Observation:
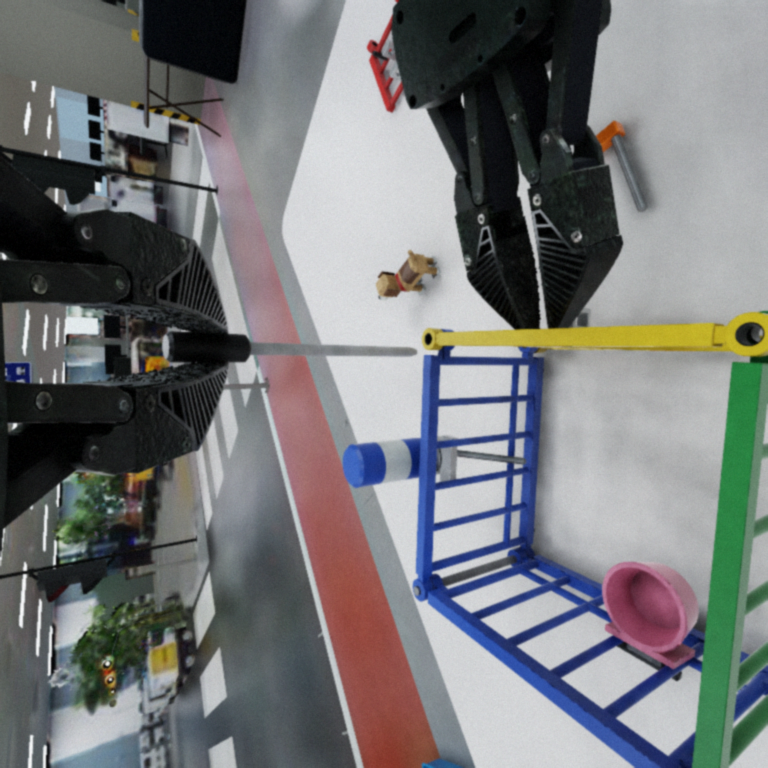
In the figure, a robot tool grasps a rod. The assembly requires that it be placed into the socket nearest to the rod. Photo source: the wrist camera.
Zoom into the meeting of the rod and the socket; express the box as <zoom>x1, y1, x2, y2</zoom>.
<zoom>340, 300, 440, 400</zoom>
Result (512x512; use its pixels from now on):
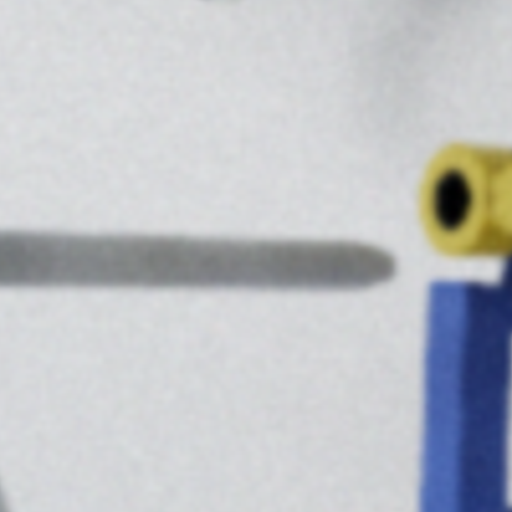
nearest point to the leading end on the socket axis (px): (395,197)

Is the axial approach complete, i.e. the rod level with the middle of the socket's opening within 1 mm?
no
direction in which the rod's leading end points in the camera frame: [0.76, -0.03, 0.65]
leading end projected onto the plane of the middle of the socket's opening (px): (442,268)

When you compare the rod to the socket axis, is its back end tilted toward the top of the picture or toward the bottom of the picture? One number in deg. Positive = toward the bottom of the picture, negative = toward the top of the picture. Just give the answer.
0
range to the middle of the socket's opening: 28.4 cm

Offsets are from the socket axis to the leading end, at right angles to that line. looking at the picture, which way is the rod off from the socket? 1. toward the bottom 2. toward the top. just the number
1

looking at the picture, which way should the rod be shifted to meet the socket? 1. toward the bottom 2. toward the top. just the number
2
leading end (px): (386,266)

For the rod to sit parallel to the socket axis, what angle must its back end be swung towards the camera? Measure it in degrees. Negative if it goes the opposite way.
-9

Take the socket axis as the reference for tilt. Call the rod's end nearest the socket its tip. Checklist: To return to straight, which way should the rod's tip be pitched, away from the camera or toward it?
The tip should be pitched 9° toward the camera.

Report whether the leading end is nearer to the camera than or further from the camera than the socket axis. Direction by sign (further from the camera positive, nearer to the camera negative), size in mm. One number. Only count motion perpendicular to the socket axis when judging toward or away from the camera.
1
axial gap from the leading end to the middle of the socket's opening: 8 mm
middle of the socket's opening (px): (451,199)
